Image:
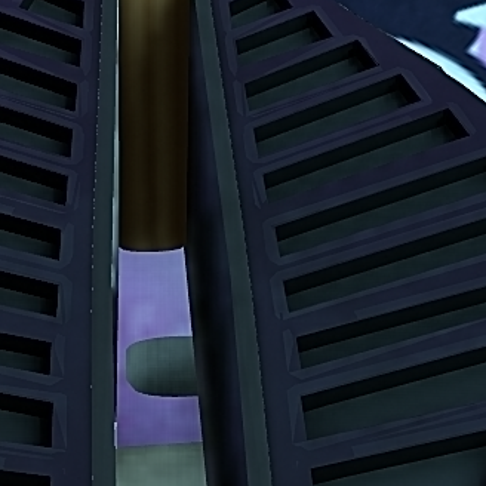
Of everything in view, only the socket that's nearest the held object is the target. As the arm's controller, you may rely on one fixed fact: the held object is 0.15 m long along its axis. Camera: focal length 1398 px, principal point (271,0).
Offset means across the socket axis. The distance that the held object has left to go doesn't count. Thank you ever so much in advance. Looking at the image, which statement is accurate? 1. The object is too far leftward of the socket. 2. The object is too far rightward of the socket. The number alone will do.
1
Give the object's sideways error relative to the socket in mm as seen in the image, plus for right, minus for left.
-2.9 mm
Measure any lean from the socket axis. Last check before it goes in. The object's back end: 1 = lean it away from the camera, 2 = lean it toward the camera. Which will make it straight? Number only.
2
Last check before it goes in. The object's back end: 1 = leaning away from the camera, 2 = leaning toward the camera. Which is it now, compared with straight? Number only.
1
